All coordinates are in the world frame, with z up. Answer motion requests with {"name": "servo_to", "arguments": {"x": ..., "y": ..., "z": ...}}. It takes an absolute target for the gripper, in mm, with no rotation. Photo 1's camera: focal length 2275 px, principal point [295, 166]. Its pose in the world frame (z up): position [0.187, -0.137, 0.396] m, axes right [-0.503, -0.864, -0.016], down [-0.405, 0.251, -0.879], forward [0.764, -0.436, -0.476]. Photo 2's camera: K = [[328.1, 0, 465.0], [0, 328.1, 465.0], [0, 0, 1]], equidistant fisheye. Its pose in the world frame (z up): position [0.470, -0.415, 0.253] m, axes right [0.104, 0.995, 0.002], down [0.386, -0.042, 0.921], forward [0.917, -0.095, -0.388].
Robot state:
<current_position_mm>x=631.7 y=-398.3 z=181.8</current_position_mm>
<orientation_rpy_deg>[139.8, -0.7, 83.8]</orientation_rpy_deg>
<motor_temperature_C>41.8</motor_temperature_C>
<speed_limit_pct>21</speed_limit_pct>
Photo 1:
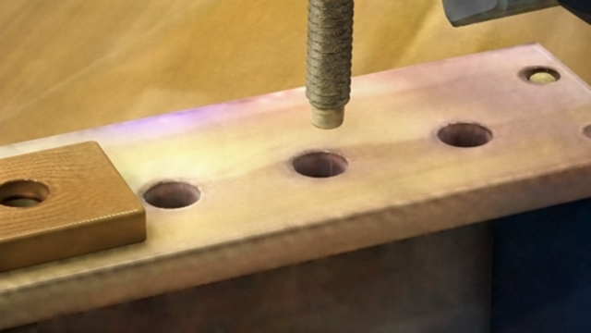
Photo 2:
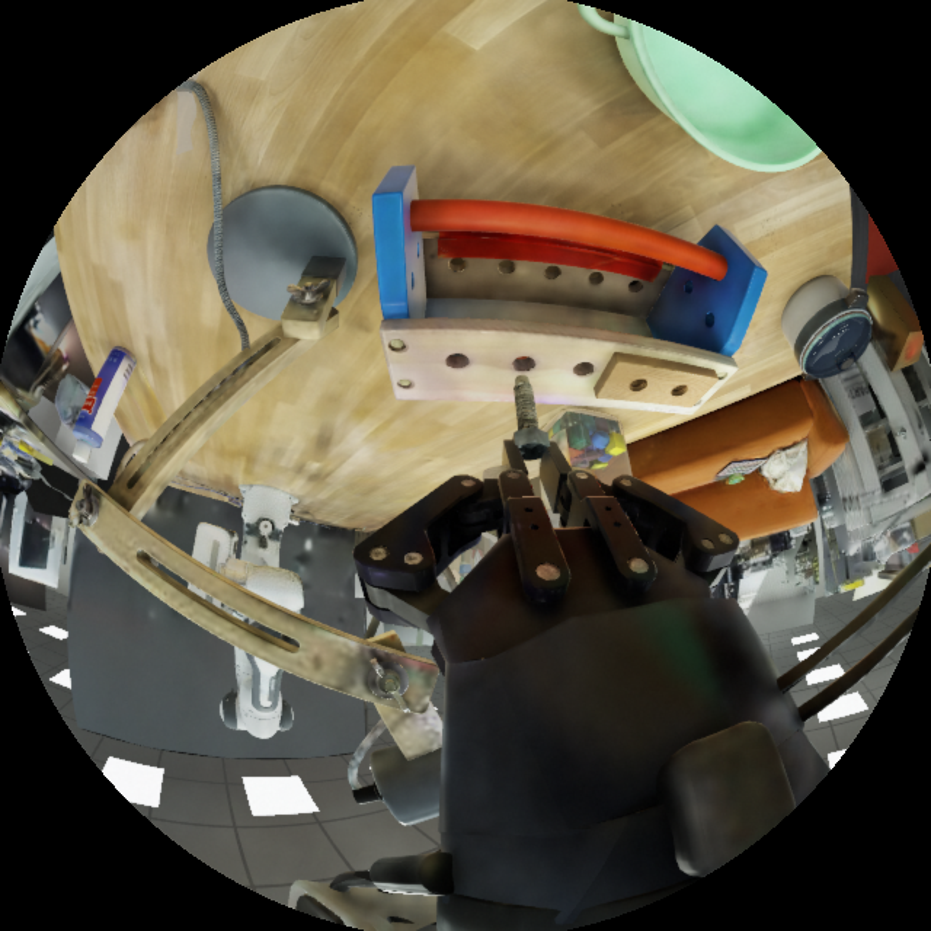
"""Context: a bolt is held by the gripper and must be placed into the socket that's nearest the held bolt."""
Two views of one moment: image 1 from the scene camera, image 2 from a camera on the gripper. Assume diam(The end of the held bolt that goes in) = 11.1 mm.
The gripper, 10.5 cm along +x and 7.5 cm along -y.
{"name": "servo_to", "arguments": {"x": 736.7, "y": -473.3, "z": 181.8}}
